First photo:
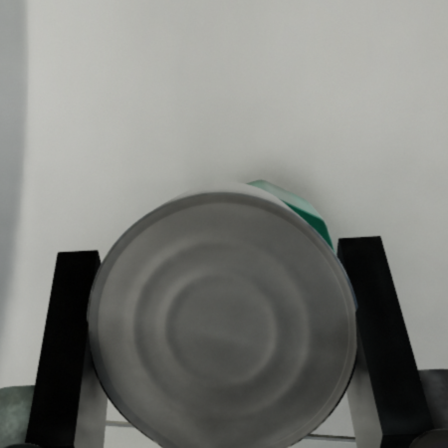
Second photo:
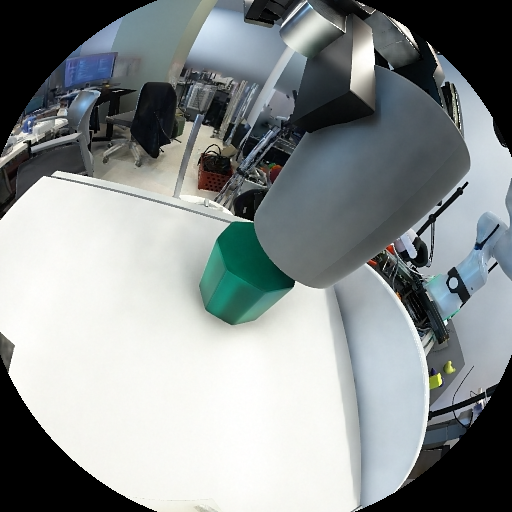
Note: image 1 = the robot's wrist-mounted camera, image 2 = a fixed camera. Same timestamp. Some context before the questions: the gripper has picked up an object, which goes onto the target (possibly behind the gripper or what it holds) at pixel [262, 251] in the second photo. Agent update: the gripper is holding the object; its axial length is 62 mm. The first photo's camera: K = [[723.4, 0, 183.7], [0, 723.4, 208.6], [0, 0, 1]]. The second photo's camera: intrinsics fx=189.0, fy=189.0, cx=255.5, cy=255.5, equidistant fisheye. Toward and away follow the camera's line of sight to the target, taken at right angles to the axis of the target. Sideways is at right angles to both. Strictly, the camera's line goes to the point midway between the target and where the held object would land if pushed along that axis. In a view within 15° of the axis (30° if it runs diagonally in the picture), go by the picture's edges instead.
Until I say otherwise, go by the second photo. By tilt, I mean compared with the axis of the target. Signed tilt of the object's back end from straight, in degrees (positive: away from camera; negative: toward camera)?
-3°

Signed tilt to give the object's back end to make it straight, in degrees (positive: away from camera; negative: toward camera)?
+3°

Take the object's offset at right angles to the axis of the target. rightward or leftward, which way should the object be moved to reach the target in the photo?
leftward

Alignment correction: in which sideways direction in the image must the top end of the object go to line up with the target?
Left

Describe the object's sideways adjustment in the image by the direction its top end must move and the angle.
Left, 3°

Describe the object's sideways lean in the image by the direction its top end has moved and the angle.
Right, 3°
